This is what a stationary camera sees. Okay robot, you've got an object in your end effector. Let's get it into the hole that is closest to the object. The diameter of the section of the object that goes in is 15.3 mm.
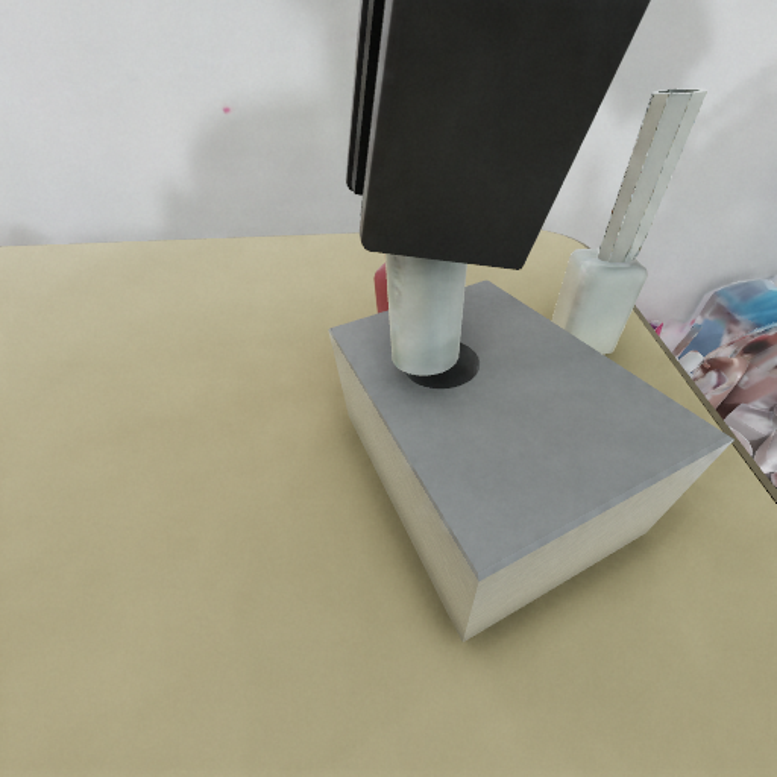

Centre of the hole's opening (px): (440, 361)
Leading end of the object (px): (425, 360)
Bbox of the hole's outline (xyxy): [401, 339, 479, 388]
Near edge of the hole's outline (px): (440, 388)
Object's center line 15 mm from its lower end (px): (425, 299)
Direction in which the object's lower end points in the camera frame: [0.07, 0.76, 0.65]
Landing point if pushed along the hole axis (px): (425, 369)

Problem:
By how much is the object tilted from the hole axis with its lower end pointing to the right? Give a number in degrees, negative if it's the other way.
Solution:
-1

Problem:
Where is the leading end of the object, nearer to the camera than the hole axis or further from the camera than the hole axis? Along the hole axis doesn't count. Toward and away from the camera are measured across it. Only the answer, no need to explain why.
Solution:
Nearer

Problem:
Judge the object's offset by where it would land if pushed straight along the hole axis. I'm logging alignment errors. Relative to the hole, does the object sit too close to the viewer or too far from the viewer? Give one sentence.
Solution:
It sits too close to the viewer.

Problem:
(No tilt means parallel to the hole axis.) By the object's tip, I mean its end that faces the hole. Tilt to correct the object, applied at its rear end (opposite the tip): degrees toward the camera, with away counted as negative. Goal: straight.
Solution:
3°

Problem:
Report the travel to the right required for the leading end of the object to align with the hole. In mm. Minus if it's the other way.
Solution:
3.5

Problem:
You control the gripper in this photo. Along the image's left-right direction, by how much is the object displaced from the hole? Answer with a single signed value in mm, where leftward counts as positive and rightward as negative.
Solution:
+3.5 mm
